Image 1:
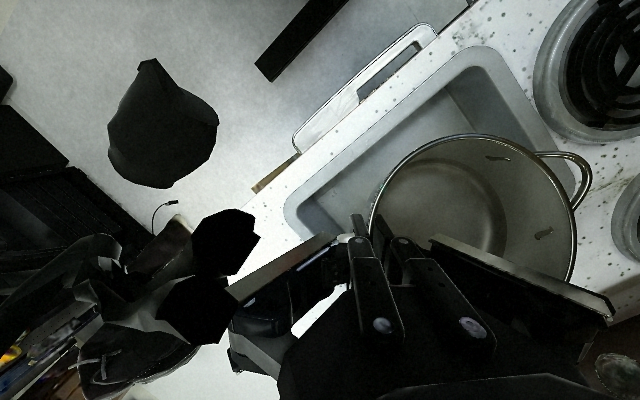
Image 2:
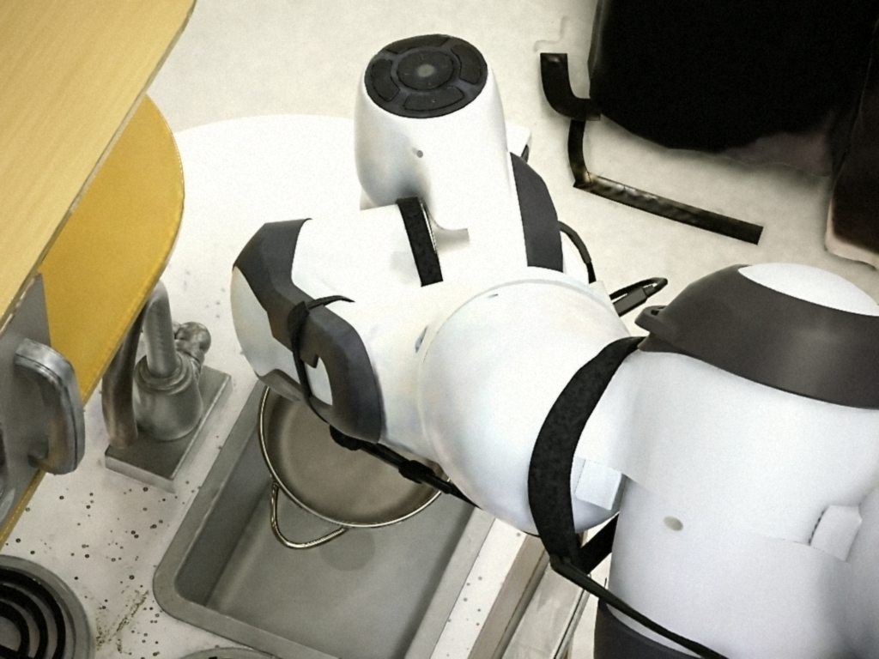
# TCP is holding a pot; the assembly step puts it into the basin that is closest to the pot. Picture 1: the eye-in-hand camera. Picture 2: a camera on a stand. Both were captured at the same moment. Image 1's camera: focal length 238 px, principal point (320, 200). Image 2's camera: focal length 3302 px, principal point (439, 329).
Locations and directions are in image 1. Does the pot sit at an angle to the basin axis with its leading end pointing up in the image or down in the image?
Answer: down

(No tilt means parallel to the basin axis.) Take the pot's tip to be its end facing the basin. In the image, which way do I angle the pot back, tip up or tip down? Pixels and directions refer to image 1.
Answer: Tip up

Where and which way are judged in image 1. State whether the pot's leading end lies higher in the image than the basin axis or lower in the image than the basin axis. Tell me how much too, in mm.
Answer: lower, 5.3 mm

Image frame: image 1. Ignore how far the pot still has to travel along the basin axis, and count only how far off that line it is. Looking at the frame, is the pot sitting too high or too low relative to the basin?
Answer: Too low

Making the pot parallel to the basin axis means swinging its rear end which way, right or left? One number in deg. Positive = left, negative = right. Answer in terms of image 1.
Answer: +6

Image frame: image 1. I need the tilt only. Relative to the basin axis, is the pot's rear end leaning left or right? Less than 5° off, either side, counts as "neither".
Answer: right
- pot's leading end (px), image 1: (426, 228)
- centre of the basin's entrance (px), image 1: (418, 203)
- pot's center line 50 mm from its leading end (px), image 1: (462, 238)
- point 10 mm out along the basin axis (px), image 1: (421, 206)
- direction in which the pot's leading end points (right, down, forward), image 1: [-0.02, 0.00, 1.00]
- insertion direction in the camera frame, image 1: [0.09, -0.33, 0.94]
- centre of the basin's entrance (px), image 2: (349, 496)
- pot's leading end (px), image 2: (356, 445)
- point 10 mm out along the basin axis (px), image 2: (349, 488)
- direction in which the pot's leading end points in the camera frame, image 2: [-0.07, 0.24, 0.97]
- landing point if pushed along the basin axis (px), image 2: (356, 486)
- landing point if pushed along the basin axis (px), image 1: (410, 207)
